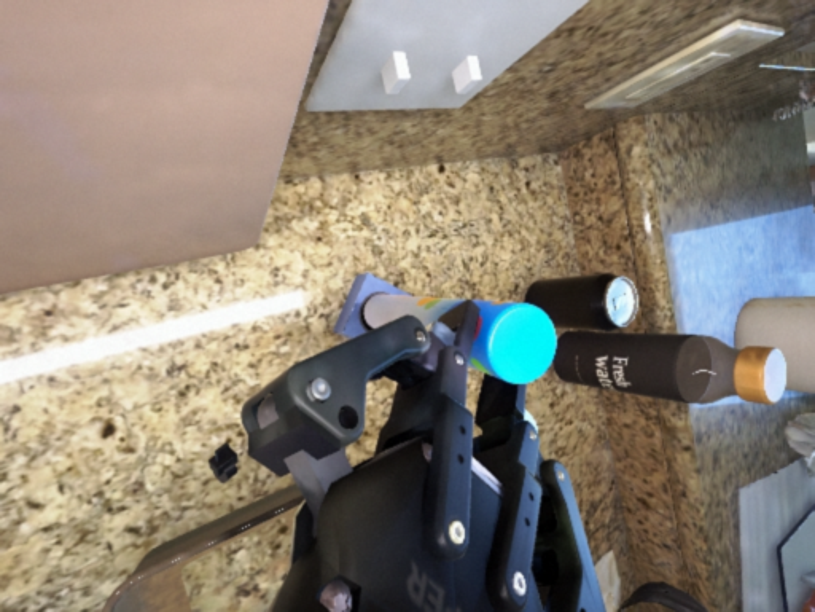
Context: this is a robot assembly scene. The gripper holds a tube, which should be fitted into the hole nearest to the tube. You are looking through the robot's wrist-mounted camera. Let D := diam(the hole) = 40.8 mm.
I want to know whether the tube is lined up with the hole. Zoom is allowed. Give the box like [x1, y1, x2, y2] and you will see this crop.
[320, 230, 480, 390]
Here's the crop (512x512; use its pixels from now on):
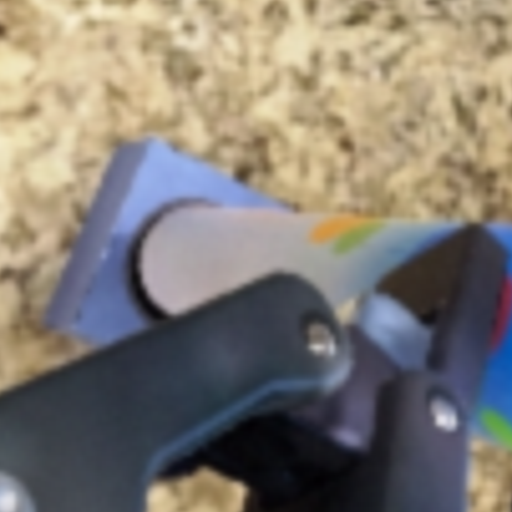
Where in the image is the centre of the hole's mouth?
[193, 269]
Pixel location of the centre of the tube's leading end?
[195, 262]
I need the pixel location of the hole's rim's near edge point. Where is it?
[131, 270]
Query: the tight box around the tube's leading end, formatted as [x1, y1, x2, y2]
[139, 205, 249, 318]
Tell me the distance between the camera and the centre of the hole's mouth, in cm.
37.9 cm
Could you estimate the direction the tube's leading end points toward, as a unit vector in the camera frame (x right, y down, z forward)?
[-0.32, -0.04, 0.95]
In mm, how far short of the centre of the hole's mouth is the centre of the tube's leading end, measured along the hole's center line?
Hard to tell from this far: roughly 1 to 40 mm. A closer look would settle it.
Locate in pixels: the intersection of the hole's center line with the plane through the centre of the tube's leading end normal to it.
[209, 270]
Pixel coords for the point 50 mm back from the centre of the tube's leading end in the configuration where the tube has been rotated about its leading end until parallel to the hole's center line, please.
[271, 261]
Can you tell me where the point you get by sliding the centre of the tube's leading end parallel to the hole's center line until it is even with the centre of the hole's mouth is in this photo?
[179, 262]
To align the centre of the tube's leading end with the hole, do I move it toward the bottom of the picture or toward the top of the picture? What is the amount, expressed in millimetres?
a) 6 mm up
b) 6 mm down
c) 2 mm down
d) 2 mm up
c
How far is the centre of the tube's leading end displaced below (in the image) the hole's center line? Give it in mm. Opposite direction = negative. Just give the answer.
-2
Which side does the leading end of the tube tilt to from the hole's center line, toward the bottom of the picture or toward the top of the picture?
up
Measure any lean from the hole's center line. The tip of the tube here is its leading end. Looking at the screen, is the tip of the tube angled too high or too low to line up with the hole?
Too high
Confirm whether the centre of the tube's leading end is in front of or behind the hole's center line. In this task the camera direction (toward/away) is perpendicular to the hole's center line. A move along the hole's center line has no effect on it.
in front
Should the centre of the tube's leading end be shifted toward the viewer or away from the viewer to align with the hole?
away
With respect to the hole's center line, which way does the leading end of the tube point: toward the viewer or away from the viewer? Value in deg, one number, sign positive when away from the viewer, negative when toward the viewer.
8.7
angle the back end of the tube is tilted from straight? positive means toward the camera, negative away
+8.7°
